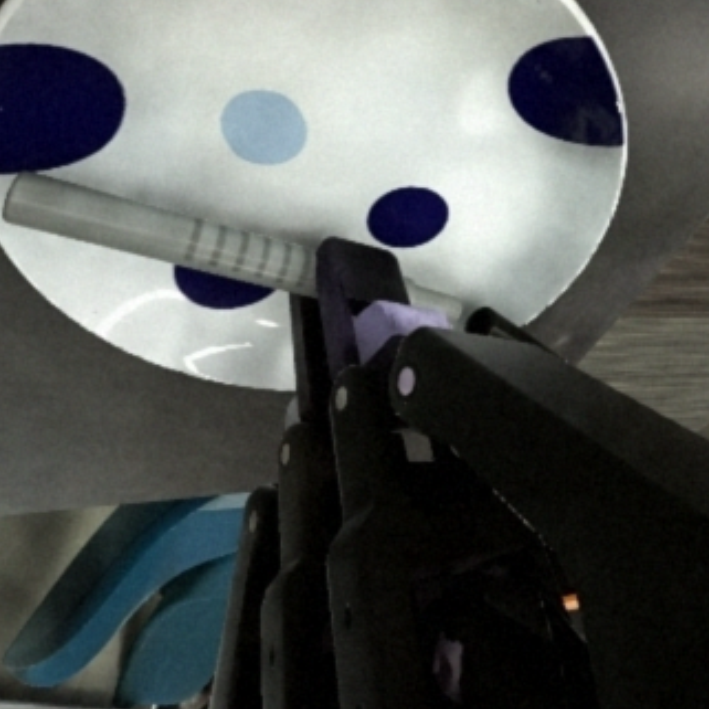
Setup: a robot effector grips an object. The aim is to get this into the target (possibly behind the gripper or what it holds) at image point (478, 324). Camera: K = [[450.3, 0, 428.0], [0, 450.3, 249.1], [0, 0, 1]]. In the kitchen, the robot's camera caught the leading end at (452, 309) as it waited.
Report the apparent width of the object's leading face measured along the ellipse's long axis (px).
28 px

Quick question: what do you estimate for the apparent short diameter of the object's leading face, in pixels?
17 px

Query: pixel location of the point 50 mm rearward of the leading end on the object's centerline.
(297, 269)

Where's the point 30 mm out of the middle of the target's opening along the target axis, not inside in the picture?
(405, 274)

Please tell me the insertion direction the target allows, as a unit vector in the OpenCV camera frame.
[0.71, 0.52, 0.47]

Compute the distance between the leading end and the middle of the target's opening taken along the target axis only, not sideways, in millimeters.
6.7 mm

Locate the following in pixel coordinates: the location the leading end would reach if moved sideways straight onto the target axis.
(463, 313)

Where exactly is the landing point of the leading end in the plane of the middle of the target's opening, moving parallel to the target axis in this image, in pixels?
(467, 319)

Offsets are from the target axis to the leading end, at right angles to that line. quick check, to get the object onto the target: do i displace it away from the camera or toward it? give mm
toward the camera, 5.8 mm

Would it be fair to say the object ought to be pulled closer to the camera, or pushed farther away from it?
pulled

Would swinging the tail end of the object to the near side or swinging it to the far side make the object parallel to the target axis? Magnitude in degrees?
far side, 5°

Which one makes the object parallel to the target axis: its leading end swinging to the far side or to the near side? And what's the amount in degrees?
near side, 5°

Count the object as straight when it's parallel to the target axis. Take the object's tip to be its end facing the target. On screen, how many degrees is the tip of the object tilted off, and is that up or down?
15°, up

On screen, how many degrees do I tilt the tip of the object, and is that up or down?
15°, down
